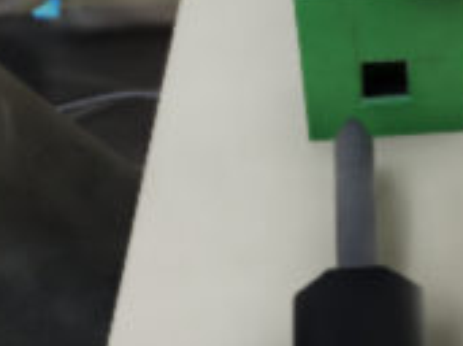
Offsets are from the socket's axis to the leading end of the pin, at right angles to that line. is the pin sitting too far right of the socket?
no
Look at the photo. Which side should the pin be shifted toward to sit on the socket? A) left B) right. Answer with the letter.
B
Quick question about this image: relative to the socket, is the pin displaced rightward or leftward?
It's displaced leftward.
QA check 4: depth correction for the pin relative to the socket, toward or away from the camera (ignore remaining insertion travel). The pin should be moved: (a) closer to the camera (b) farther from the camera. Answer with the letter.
b
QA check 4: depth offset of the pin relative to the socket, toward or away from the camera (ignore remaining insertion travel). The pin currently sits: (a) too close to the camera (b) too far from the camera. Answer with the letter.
a
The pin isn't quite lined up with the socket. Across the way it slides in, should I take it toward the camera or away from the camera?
away
